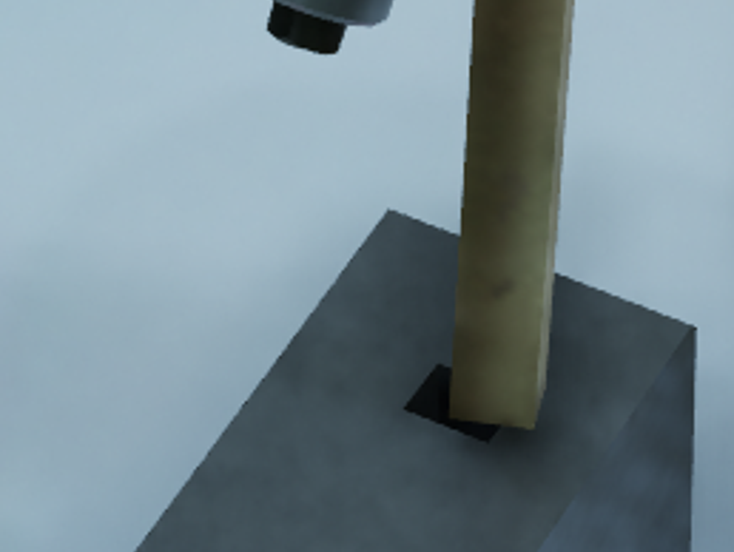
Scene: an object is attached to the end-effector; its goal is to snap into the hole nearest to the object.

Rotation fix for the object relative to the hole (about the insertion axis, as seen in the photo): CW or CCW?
CW
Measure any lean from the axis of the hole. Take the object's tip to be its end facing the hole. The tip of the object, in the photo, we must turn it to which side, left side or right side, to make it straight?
right
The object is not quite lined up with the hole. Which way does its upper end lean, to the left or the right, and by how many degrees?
To the right, 3°
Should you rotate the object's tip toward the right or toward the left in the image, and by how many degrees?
Toward the right, 3°
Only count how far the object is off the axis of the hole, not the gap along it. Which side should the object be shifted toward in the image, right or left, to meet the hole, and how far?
Left, 3.4 mm
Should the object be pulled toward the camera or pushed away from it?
pushed
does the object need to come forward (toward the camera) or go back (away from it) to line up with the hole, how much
back, 2.0 mm
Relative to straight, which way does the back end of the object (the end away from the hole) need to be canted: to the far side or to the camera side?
Camera side
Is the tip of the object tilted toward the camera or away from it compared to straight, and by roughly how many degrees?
Toward the camera, 4°
